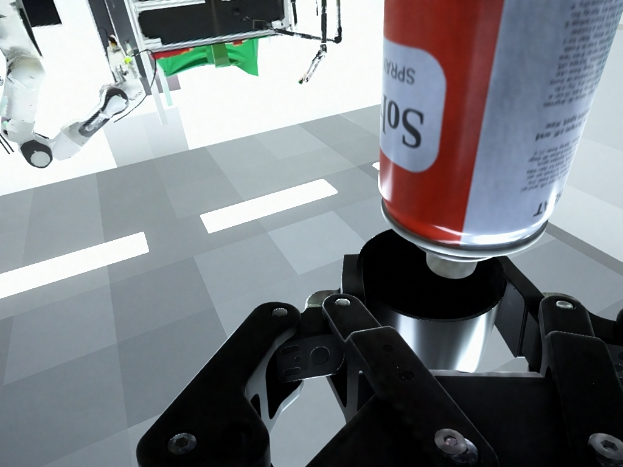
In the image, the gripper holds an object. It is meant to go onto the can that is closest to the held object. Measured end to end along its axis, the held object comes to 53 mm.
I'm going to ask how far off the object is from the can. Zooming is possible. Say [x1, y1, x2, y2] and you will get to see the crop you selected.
[340, 200, 560, 420]
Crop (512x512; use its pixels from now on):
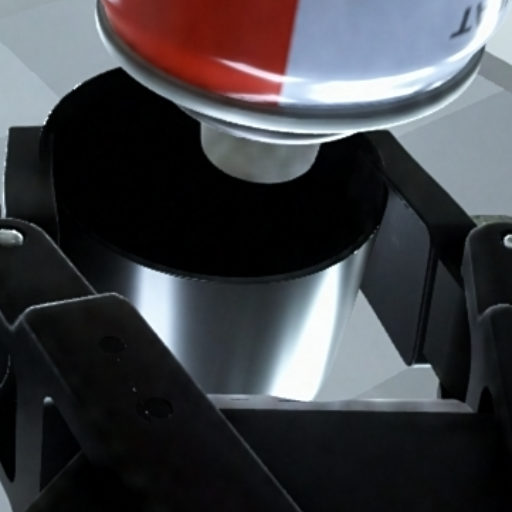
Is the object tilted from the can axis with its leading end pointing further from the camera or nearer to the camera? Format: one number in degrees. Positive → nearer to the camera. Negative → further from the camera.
+0.4
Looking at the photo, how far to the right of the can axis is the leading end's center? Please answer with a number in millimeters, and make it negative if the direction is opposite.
-7.2
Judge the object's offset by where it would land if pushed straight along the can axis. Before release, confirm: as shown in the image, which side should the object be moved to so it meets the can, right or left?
Right
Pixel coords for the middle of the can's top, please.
(257, 149)
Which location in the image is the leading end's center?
(207, 153)
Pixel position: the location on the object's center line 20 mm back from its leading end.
(193, 242)
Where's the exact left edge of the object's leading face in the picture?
(42, 125)
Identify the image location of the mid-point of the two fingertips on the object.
(184, 169)
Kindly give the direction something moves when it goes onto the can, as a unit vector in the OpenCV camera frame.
[-0.07, -0.81, -0.58]
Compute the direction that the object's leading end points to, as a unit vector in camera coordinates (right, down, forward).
[-0.05, -0.80, -0.59]
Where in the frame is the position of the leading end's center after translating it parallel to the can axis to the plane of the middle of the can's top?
(208, 142)
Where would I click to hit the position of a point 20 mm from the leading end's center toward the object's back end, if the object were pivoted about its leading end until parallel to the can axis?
(195, 243)
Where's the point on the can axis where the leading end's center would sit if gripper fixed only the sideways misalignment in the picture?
(255, 161)
